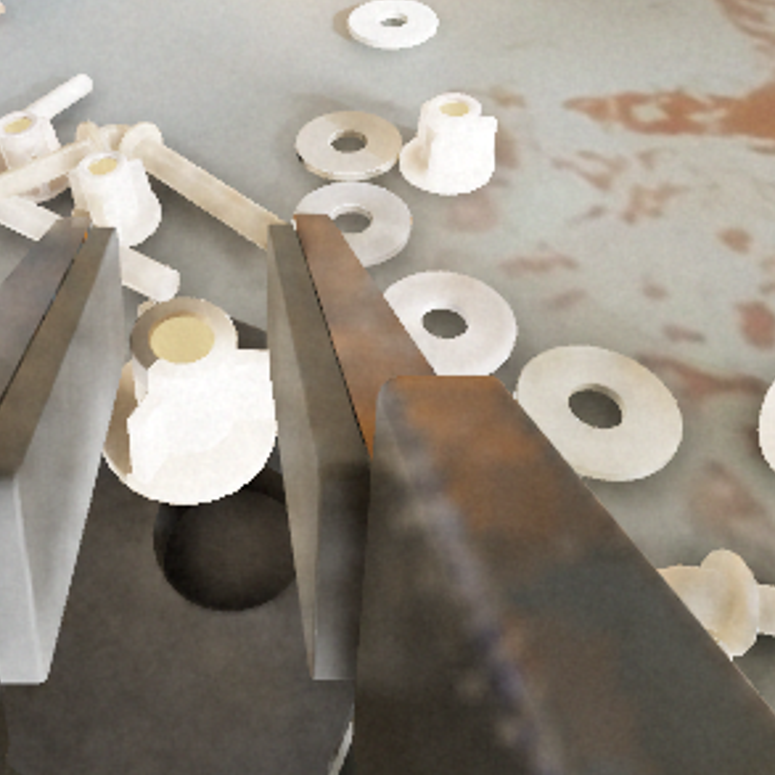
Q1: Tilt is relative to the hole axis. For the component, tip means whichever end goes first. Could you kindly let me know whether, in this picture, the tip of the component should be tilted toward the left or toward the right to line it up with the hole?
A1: The tip should be tilted toward the right.
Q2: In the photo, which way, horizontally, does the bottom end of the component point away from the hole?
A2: Left
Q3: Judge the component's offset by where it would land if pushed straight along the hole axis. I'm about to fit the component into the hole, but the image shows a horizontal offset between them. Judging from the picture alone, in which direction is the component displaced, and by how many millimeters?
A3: Left, 3 mm.
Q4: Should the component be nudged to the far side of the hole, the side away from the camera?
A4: No
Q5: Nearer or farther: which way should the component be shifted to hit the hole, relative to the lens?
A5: Nearer
